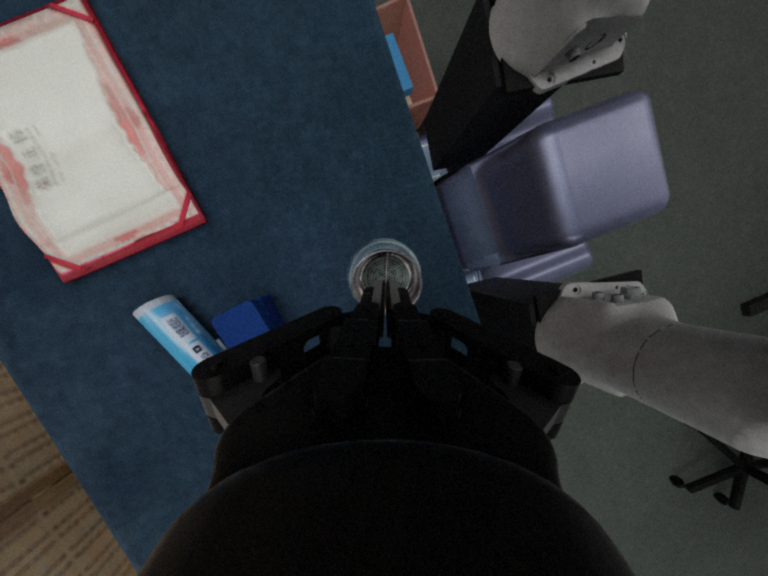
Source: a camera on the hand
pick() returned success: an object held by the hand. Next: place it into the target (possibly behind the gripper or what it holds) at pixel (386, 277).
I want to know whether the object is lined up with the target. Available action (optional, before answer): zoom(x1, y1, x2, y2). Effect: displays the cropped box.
zoom(320, 200, 460, 340)
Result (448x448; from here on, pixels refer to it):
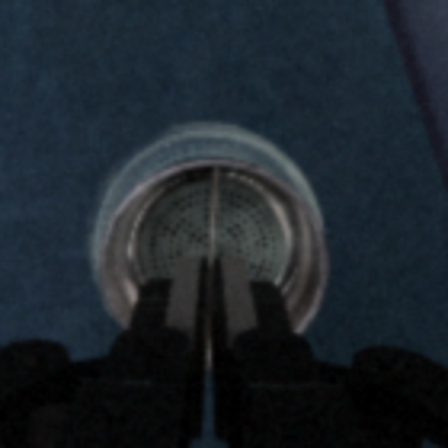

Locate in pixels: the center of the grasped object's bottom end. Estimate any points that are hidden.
[213, 249]

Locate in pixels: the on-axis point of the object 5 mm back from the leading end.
[213, 257]

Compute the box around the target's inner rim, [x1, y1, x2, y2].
[110, 143, 313, 348]

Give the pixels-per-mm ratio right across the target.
3.9

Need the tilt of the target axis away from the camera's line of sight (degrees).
7

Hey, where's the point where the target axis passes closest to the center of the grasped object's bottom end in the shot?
[216, 249]

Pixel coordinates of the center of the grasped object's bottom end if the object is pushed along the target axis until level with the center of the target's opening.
[209, 247]

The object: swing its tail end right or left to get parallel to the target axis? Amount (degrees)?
Hard to tell from this view: probably between 8 deg left and 22 deg right. A closer look or another angle would help.

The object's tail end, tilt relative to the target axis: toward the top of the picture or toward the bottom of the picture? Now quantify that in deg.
Can't tell exactly from this view: probably between 4 deg up and 26 deg down. I'd look again from closer, or from another side.

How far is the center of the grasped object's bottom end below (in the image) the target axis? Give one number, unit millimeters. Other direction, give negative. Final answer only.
0
